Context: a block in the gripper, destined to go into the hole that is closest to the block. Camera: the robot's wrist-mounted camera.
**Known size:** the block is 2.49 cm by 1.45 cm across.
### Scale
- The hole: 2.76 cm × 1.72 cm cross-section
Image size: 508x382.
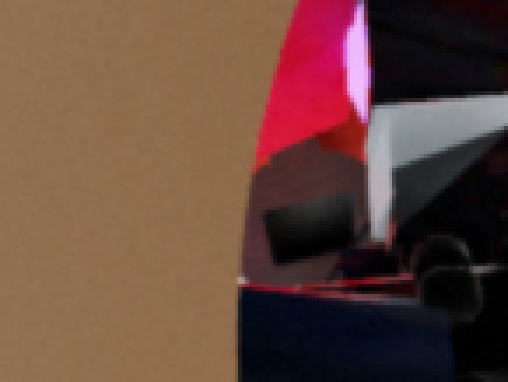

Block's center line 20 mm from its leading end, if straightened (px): (279, 68)
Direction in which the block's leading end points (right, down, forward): [0.03, 0.57, 0.82]

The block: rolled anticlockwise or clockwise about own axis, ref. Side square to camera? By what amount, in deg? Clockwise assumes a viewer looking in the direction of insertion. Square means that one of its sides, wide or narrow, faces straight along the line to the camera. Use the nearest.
Anticlockwise, 21°
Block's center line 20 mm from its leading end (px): (281, 68)

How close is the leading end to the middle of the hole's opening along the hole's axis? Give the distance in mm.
Unclear from this far: about 59 to 85 mm. A closer look would help.

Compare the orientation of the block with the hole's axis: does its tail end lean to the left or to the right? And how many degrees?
Right, 1°
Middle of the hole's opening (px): (315, 227)
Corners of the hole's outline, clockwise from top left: (261, 212), (354, 189), (370, 243), (274, 266)

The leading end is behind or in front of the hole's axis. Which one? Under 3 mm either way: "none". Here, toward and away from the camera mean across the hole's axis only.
none

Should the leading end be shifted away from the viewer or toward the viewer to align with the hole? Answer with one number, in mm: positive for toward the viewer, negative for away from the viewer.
0.4
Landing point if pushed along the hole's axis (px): (298, 228)

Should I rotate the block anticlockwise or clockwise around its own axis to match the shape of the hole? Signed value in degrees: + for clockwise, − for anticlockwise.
12

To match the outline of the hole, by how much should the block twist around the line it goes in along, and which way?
Clockwise, 12°.

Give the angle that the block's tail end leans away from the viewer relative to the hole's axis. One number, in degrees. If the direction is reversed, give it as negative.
0
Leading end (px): (284, 116)
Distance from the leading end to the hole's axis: 4.9 mm
